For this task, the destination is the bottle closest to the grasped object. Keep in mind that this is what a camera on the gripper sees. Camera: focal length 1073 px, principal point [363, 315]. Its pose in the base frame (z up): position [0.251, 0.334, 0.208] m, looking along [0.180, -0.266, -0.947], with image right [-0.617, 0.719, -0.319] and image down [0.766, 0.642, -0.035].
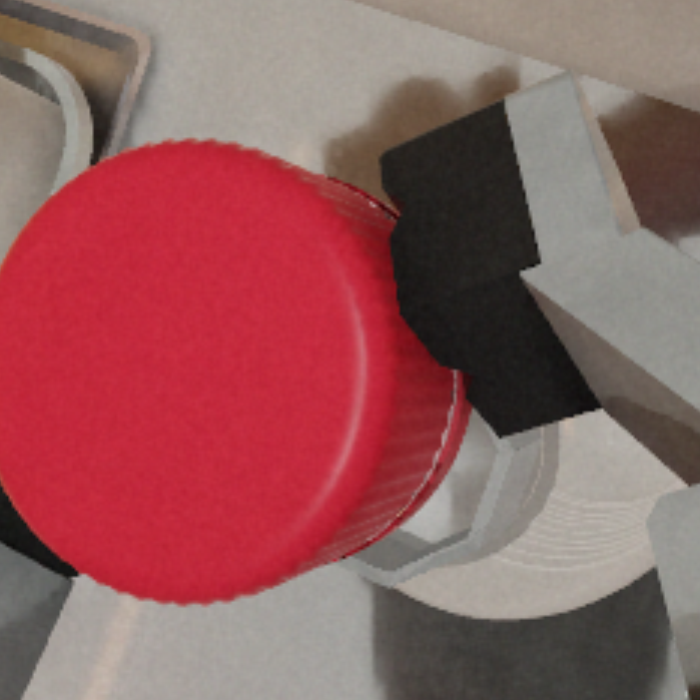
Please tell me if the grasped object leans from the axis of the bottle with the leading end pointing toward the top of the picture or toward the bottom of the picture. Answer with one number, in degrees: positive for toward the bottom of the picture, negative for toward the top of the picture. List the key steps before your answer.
Leading end at [288, 368]
20 mm back along its center line: [172, 369]
If it were straight, that would be at [169, 372]
The difference has a component of 2.0 px toward the top of the picture
At about 15.39 px/mm, that's 2.0 / 15.39 = 0.1 mm
Its rear end leans asin(0.1 / 20) = 0° that way
Final answer: 0
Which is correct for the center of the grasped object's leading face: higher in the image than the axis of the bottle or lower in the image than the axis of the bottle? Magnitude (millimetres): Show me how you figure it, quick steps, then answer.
Leading end at [288, 368], bottle at [382, 453]
Gap along the axis ≈ 20.0 mm
Pushed straight on, it lands at [365, 366]
Its miss has a component of 89.4 px toward the top of the picture
Scale that way ≈ 10.06 px/mm
Offset = 89.4 / 10.06 = 8.9 mm
Final answer: higher, 8.9 mm
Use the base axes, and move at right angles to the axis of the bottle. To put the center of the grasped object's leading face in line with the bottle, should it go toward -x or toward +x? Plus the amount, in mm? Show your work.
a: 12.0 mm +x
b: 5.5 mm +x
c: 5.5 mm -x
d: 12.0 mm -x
Move toward the bottom of the picture ≈ 8.9 mm, along [0.64, 0.77, 0.00]
Move further from the camera ≈ -0.3 mm, along [0.77, -0.64, 0.00]
x: 8.9 × 0.64 + -0.3 × 0.77 = 5.5 mm
Final answer: b
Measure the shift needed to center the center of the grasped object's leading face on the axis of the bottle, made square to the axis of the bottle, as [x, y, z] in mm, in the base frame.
[5.5, 7.0, 0.0]
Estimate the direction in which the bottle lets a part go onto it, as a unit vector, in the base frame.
[0.00, 0.00, -1.00]
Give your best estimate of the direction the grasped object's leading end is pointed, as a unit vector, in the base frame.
[0.01, 0.00, -1.00]
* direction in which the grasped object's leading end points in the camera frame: [0.31, 0.04, 0.95]
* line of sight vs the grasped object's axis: 22°
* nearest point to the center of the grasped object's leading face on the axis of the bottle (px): [308, 475]
